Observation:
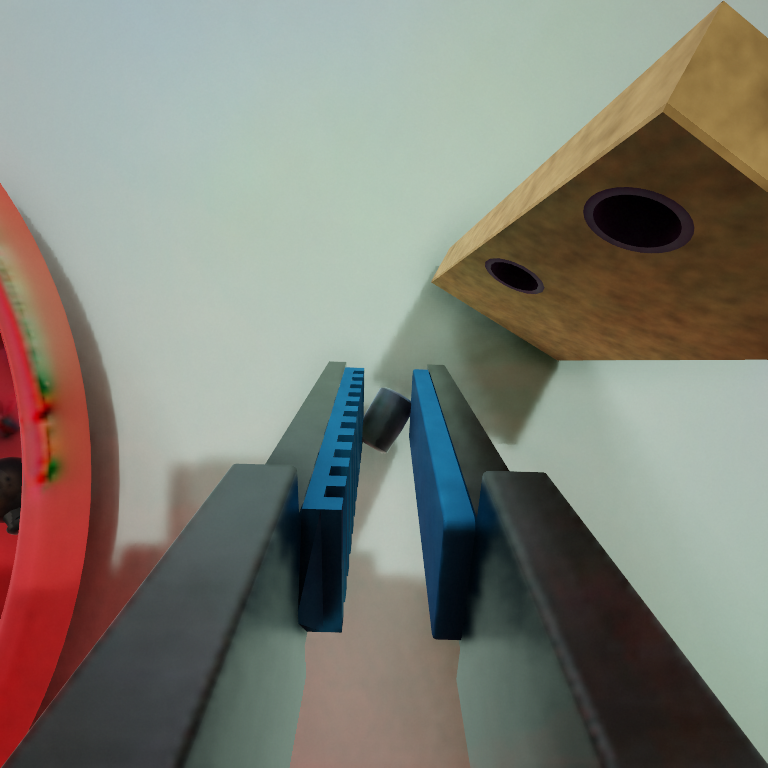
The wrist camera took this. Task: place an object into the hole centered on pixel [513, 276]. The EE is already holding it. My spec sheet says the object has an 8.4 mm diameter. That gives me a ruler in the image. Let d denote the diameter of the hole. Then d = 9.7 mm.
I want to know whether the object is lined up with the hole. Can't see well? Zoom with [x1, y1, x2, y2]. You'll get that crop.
[280, 170, 610, 500]
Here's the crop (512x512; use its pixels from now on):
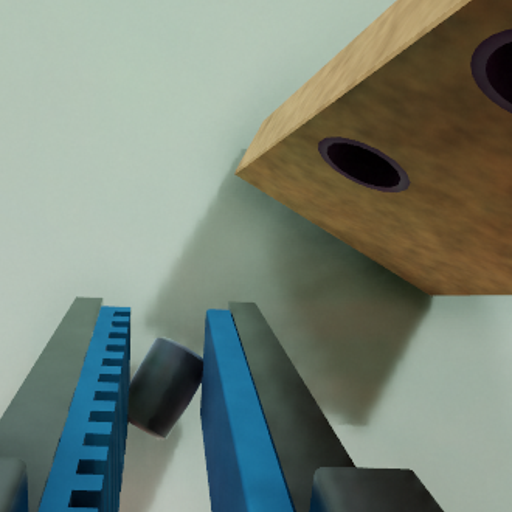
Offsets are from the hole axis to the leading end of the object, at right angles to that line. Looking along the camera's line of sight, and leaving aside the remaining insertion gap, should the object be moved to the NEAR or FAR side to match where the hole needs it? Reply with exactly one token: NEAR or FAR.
NEAR
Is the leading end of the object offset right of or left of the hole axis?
Left
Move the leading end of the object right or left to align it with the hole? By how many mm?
9 mm right
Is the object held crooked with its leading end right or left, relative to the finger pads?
Right
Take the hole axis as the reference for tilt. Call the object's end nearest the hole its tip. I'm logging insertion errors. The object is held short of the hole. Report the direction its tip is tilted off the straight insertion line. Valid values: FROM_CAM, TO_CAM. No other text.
FROM_CAM
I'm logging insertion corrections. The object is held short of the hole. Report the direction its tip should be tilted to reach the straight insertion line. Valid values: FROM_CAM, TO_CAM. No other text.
TO_CAM
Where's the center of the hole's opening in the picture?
(362, 165)
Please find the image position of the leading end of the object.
(184, 349)
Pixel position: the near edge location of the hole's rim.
(373, 152)
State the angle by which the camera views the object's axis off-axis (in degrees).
82
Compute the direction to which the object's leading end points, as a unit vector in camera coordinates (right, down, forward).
[0.50, -0.85, 0.14]
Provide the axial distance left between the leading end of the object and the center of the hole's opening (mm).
31
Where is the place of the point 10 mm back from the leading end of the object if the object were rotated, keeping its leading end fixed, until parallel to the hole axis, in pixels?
(148, 413)
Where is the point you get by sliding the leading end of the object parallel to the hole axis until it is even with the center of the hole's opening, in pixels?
(291, 157)
